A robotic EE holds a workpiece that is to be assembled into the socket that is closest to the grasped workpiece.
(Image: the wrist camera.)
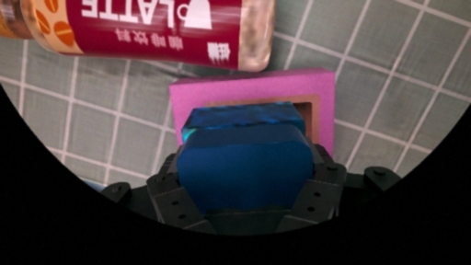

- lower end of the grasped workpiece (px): [244, 150]
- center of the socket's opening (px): [264, 151]
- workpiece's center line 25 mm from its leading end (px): [245, 167]
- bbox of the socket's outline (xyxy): [211, 101, 311, 196]
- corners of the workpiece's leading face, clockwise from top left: [192, 108], [291, 101], [292, 187], [203, 193]
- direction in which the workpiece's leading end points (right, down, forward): [0.01, -0.35, 0.94]
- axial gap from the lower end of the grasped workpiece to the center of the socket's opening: 6.9 mm
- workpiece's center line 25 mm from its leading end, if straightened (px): [244, 165]
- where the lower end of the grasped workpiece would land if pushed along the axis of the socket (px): [244, 146]
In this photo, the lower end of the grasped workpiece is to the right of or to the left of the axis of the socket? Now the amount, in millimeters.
left, 13.0 mm
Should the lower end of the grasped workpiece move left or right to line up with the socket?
right
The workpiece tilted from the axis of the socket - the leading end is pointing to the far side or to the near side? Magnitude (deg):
near side, 3 degrees
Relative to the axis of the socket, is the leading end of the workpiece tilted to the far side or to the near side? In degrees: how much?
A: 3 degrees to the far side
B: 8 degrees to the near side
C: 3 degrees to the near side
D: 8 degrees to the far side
C
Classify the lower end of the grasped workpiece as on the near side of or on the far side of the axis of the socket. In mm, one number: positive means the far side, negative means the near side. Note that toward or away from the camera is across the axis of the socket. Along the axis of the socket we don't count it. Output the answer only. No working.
-5.3
